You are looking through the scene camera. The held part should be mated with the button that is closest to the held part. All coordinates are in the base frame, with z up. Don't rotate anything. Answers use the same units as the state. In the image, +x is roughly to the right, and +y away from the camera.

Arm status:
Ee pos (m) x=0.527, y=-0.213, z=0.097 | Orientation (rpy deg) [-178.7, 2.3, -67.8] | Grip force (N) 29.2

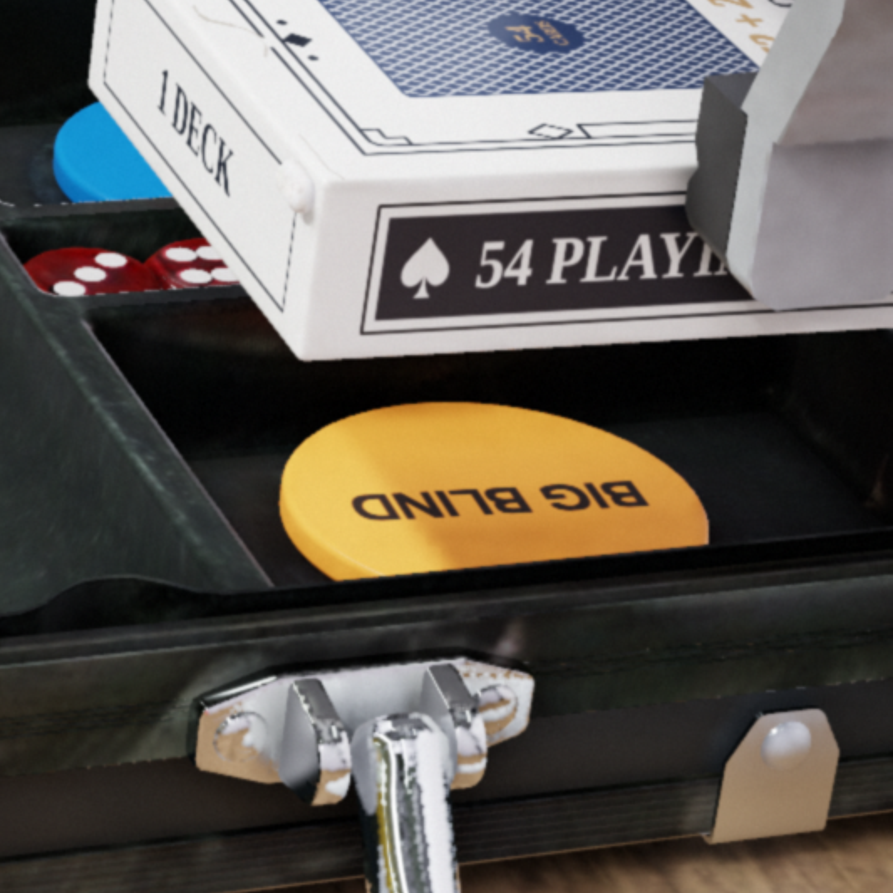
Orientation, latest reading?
[-178.7, 2.3, -67.8]
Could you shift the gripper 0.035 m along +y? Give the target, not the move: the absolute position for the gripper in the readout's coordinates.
x=0.527, y=-0.178, z=0.097
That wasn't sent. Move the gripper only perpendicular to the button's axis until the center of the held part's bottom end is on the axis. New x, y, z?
x=0.523, y=-0.189, z=0.097
